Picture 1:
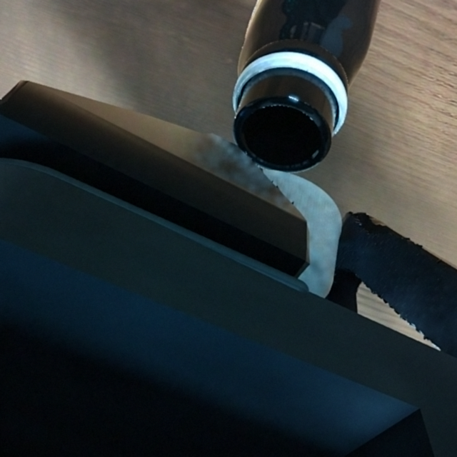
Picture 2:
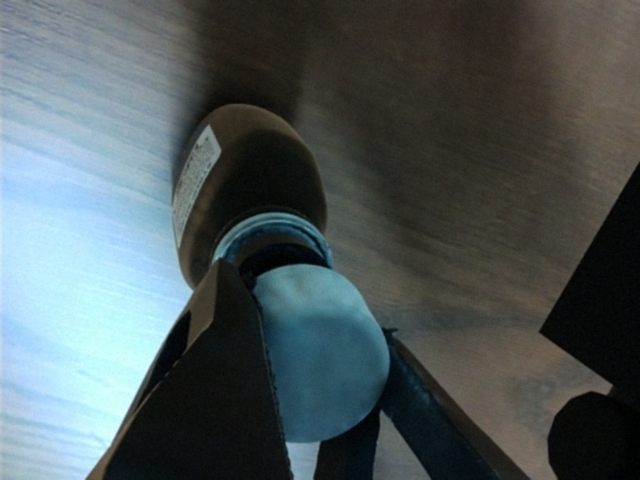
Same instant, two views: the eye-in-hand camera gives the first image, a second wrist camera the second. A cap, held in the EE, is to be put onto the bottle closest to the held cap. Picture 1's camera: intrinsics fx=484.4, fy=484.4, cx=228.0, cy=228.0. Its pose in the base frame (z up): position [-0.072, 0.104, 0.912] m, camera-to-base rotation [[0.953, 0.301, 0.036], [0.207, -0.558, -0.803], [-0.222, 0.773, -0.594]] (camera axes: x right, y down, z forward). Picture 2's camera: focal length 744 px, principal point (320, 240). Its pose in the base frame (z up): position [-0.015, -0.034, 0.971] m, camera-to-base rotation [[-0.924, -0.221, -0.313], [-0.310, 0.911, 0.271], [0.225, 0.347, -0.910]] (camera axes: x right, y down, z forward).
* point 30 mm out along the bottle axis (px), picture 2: (311, 361)
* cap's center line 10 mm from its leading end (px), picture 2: (306, 360)
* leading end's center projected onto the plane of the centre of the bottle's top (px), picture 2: (274, 286)
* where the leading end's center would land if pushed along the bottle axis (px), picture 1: (288, 146)

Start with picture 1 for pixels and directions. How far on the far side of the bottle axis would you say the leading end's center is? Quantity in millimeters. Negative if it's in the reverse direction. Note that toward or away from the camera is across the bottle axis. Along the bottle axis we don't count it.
1.9

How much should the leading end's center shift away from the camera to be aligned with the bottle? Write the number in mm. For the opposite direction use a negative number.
-1.9
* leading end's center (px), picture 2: (295, 334)
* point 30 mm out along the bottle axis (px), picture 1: (257, 235)

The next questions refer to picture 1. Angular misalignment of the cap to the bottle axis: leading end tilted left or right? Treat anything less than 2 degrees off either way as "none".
none
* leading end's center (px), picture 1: (272, 218)
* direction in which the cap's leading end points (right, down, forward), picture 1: [0.23, -0.77, 0.60]
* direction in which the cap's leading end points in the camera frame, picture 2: [-0.23, -0.35, 0.91]

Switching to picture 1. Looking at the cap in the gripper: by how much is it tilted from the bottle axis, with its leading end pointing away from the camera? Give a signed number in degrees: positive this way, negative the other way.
0

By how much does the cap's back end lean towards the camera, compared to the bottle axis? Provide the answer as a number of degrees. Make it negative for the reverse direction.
0
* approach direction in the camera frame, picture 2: [-0.22, -0.35, 0.91]
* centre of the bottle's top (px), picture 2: (282, 294)
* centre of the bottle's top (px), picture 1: (280, 138)
